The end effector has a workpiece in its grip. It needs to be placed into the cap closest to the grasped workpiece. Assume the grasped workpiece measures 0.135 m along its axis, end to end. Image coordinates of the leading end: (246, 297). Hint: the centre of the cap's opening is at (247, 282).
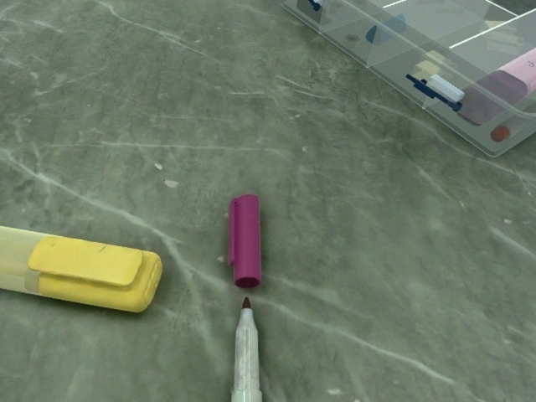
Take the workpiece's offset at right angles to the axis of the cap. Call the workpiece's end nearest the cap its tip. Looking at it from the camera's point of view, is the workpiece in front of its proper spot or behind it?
behind

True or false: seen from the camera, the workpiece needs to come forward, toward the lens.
True

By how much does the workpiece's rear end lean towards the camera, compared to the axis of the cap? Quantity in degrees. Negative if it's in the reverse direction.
3
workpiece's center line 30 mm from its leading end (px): (246, 377)
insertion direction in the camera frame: [-0.05, -0.79, 0.61]
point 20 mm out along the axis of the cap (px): (248, 332)

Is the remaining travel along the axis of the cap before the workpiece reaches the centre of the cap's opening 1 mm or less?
no
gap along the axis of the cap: 5.5 mm
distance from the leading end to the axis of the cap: 1.6 mm
